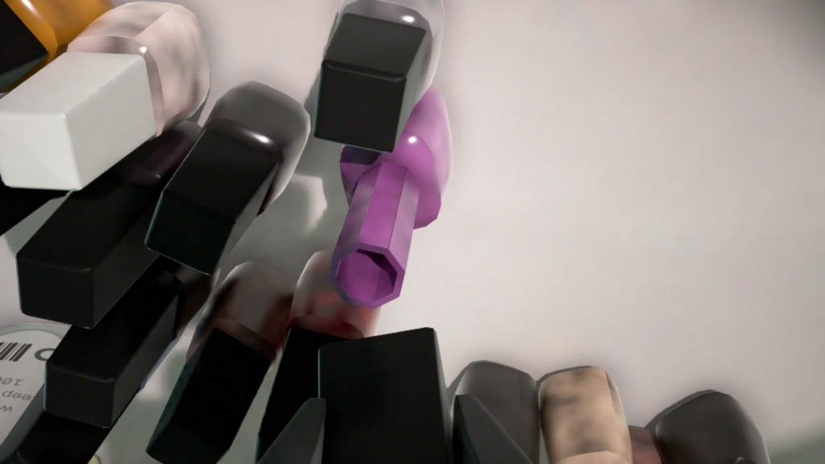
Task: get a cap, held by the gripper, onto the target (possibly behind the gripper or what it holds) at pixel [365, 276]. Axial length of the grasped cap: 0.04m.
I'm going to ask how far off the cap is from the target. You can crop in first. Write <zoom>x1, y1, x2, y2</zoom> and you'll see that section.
<zoom>200, 114, 550, 464</zoom>
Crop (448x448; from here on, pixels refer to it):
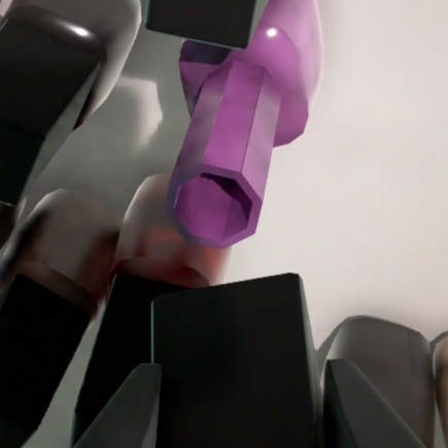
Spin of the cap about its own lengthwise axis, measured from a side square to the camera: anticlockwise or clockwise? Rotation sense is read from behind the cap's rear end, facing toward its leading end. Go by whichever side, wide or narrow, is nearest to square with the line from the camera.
Anticlockwise
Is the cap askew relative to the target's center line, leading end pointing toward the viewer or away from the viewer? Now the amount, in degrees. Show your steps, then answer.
Leading end at (238, 343)
10 mm back along its center line: (241, 396)
If it were straight, that would be at (228, 397)
The difference has a component of 3.7 px toward the viewer
At about 6.09 px/mm, that's 3.7 / 6.09 = 0.6 mm
Its rear end leans asin(0.6 / 10) = 3° that way, so its leading end points away from the viewer
So: 3° away
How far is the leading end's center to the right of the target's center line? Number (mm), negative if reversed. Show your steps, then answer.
Leading end at (238, 343), target at (212, 207)
Gap along the axis ≈ 22.3 mm
Pushed straight on, it lands at (255, 246)
Its miss has a component of 50.9 px to the right
Scale that way ≈ 6.65 px/mm
Offset = 50.9 / 6.65 = 7.7 mm
So: 7.7
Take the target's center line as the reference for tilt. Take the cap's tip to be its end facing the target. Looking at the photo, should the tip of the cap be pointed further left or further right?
It should be pointed further right.
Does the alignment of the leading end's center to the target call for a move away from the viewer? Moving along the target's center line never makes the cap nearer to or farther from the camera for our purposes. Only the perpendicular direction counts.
No
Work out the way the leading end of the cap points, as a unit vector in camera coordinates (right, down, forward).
[-0.07, -0.46, 0.89]
